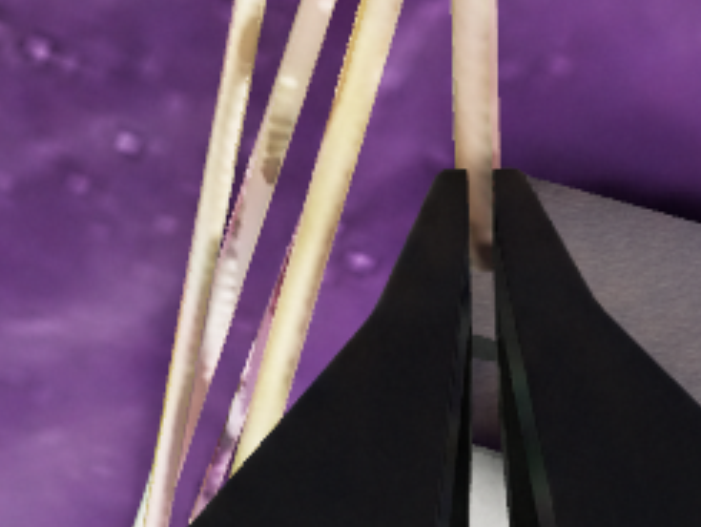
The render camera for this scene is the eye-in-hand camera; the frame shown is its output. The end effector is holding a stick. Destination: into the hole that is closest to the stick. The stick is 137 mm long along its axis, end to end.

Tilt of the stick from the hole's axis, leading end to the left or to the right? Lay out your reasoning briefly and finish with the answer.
Leading end at (479, 263)
30 mm back along its center line: (474, 41)
If it were straight, that would be at (529, 31)
The difference has a component of 50.5 px to the left
At about 9.76 px/mm, that's 50.5 / 9.76 = 5.2 mm
Its tail end leans asin(5.2 / 30) = 10° that way, so its leading end points to the right
So: Right

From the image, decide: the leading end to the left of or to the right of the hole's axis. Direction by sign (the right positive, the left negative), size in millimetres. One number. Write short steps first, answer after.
Leading end at (479, 263), hole at (480, 347)
Gap along the axis ≈ 11.6 mm
Pushed straight in, it lands at (462, 343)
Its miss has a component of 18.9 px to the left
Scale that way ≈ 8.65 px/mm
Offset = 18.9 / 8.65 = 2.2 mm
So: -2.2

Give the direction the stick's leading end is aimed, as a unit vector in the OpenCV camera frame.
[-0.01, 0.82, 0.57]

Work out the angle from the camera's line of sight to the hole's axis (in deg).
51°
